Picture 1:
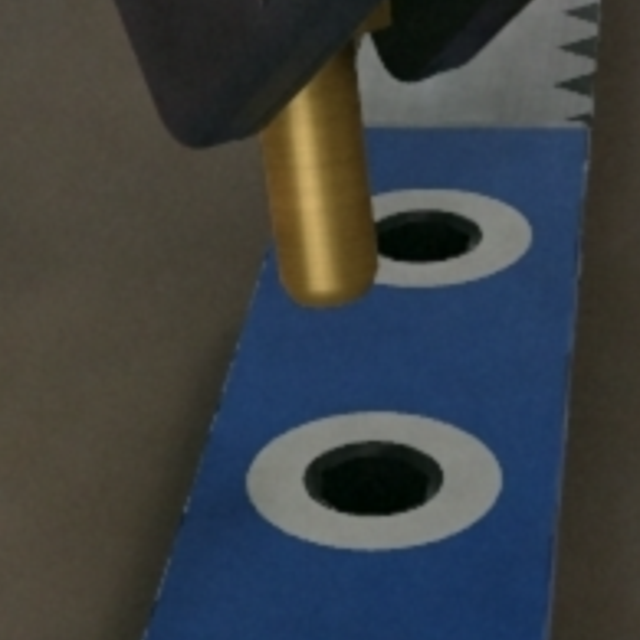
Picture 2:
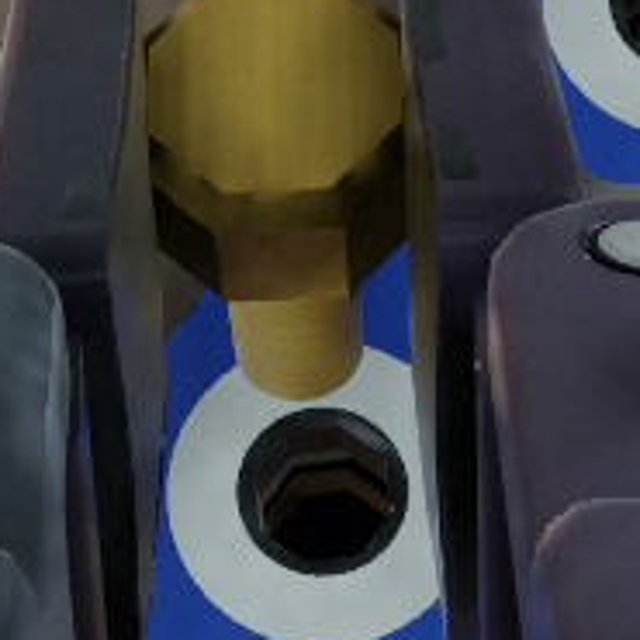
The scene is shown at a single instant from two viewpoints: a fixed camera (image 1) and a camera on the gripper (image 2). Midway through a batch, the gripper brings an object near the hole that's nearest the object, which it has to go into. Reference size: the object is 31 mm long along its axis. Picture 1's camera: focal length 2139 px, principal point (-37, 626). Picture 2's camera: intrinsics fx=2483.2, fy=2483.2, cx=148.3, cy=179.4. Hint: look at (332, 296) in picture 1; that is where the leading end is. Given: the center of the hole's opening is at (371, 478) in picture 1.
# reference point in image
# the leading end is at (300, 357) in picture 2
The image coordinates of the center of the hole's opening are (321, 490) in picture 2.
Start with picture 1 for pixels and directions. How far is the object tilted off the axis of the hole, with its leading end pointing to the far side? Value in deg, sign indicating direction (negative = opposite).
-11
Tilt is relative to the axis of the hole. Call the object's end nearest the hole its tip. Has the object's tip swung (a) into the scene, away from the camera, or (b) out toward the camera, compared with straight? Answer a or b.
b
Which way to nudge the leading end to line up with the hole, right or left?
right
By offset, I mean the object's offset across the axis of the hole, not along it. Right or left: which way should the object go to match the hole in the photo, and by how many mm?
Right, 3 mm
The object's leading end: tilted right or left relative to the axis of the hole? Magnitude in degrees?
right, 6°
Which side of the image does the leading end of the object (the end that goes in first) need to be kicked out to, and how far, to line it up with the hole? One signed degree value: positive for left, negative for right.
6°
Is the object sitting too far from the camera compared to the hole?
Yes
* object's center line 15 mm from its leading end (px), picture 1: (309, 115)
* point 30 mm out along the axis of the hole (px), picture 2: (302, 376)
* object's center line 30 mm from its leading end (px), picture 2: (274, 91)
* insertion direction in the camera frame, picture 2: [0.10, 0.33, 0.94]
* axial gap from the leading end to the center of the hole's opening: 15 mm
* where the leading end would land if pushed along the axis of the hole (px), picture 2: (310, 416)
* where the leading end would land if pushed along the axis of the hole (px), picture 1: (333, 452)
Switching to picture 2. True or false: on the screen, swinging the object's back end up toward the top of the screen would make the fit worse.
True
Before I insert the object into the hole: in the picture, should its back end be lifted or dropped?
Dropped
